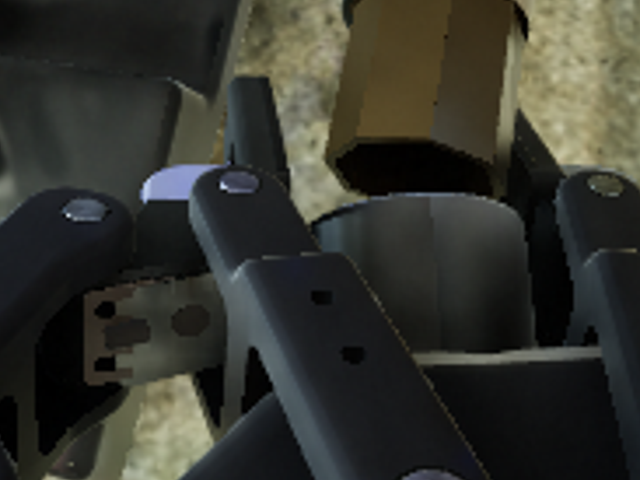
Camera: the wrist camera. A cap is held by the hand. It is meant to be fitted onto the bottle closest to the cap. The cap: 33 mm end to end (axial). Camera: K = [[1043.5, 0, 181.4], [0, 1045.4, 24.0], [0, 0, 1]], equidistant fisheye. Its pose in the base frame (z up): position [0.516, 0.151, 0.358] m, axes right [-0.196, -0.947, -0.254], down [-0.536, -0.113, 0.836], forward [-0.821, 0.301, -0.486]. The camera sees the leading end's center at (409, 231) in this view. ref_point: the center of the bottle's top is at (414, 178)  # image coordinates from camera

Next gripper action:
Tilt the cap's rear end 14 degrees left, pivoting on its leading end. Then slide it straight on.

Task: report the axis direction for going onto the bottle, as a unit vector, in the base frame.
[0.00, 0.00, -1.00]

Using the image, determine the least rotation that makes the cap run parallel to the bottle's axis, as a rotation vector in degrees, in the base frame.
[-14, 2, 0]

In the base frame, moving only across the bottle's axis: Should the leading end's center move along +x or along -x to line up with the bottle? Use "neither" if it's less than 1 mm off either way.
neither

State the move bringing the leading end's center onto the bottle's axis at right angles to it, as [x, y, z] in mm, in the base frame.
[0.0, 0.5, 0.0]
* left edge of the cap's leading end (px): (294, 236)
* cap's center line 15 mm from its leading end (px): (415, 340)
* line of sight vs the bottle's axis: 66 degrees
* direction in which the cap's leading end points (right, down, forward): [0.02, -0.86, 0.52]
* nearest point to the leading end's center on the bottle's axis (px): (405, 230)
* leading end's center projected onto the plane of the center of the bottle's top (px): (418, 178)
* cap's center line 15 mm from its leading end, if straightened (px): (388, 338)
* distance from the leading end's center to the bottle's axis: 0.5 mm
